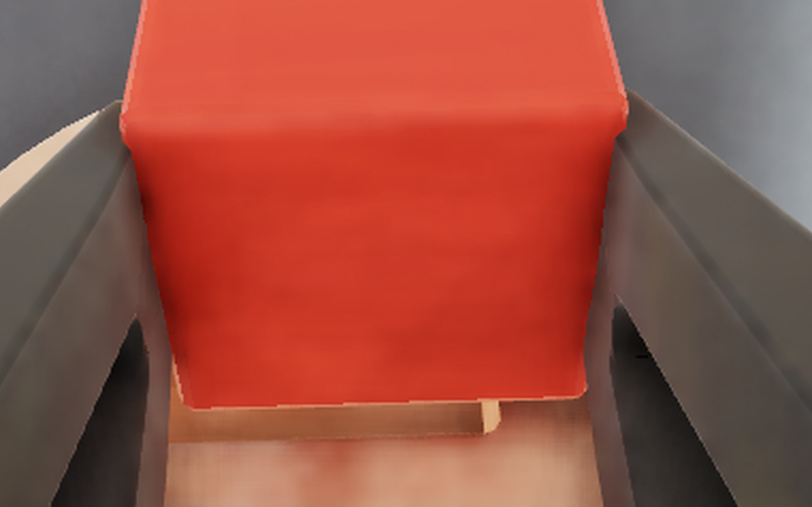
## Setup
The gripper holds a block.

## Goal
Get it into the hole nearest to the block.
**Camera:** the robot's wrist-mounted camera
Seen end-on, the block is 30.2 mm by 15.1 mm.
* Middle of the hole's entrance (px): [293, 346]
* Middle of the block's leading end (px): [382, 329]
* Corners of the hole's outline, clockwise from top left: [111, 269], [483, 256], [501, 433], [80, 446]
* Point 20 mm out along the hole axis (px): [271, 179]
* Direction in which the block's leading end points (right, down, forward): [0.03, 0.75, 0.66]
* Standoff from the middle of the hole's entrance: 5.3 mm
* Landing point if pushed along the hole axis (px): [384, 369]
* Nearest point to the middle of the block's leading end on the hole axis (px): [288, 306]

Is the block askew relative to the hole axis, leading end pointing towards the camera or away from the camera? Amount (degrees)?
Towards, 1°

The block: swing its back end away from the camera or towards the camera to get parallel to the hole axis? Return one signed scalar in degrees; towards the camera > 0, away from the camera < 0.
1

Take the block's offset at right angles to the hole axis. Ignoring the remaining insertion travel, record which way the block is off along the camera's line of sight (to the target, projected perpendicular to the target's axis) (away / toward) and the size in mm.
Toward, 3.1 mm

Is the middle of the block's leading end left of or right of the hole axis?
Right

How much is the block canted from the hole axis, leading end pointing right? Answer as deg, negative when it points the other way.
-1
